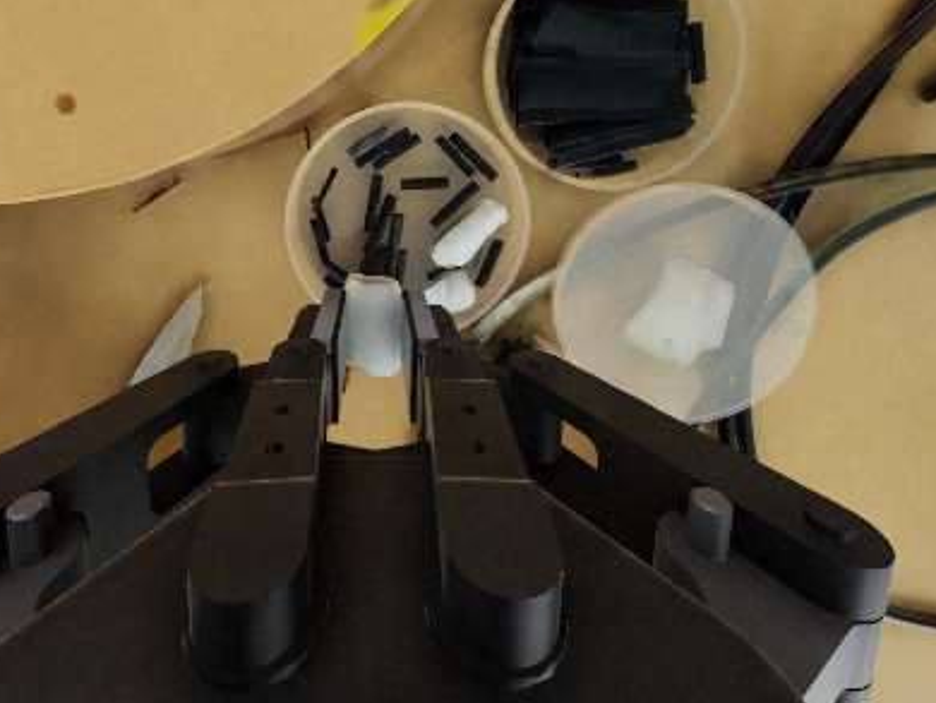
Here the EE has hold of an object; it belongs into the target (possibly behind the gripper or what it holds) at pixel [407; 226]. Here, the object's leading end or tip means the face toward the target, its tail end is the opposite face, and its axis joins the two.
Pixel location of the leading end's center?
(373, 320)

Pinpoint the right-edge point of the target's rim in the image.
(525, 213)

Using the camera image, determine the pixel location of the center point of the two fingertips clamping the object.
(374, 328)

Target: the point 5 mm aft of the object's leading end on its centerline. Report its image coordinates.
(373, 327)

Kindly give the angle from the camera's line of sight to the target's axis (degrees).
14°

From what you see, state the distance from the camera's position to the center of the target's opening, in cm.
18.0 cm

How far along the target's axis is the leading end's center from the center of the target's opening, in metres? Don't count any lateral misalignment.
Unclear when looking along the axis: about 0.020 to 0.039 m. A side view would help.

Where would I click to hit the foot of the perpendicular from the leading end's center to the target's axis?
(414, 247)

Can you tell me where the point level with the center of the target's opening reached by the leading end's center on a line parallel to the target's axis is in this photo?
(373, 288)

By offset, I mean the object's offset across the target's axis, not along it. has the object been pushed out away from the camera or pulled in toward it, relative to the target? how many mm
pushed out away from the camera, 22 mm

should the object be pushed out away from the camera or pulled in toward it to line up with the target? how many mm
pulled in toward the camera, 22 mm

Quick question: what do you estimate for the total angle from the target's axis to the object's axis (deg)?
0°
